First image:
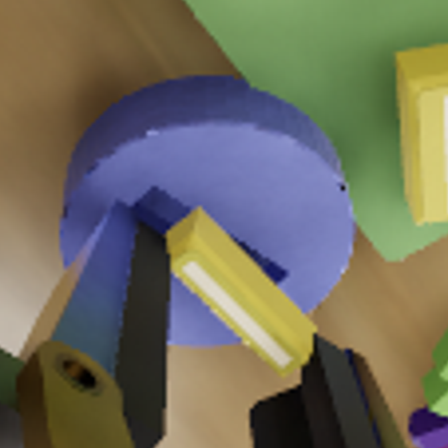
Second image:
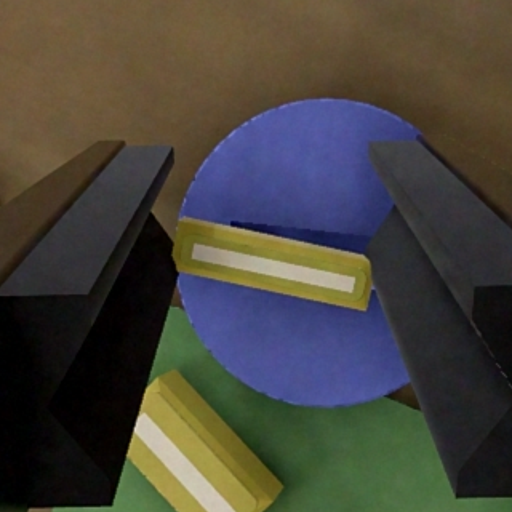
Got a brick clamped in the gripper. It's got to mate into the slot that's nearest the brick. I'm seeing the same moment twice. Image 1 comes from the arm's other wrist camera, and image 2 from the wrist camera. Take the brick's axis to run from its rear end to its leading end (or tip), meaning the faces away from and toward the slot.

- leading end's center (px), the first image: (243, 280)
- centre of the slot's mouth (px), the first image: (208, 246)
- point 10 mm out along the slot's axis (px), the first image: (211, 283)
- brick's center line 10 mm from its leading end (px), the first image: (239, 310)
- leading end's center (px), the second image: (272, 259)
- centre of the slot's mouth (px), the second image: (319, 256)
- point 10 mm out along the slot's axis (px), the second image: (308, 258)
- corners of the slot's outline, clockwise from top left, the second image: (230, 220), (418, 241), (411, 294), (225, 271)
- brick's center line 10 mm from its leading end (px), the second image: (273, 266)
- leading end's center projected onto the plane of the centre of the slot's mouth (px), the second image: (279, 258)
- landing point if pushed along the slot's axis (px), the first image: (240, 260)
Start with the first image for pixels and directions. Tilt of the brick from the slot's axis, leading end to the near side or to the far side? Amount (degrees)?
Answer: far side, 13°
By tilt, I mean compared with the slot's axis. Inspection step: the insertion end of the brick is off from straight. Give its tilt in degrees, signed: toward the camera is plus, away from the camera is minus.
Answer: -13°
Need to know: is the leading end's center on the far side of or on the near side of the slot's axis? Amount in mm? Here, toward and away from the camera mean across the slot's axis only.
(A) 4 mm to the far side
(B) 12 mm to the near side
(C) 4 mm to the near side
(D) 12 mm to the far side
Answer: A
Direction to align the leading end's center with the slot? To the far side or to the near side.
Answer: near side
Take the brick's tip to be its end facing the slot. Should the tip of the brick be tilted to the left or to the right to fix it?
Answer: The tip should be tilted to the left.
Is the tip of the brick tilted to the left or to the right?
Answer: The tip is tilted to the right.
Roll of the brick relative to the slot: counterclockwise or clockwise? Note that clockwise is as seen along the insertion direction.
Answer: clockwise
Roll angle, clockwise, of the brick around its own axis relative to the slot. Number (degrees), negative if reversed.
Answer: 6
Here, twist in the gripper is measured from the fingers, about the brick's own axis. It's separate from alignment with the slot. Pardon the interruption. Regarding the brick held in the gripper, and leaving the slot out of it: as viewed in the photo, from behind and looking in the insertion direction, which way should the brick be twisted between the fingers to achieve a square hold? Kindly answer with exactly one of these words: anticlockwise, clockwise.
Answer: anticlockwise
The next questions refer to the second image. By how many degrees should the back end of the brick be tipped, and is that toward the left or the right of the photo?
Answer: 14°, toward the left.
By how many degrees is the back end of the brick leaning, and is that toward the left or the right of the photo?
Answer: 14°, toward the right.
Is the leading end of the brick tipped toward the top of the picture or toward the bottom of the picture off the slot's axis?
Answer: up
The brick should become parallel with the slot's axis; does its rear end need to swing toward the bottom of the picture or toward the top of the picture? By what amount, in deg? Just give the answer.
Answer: up, 5°
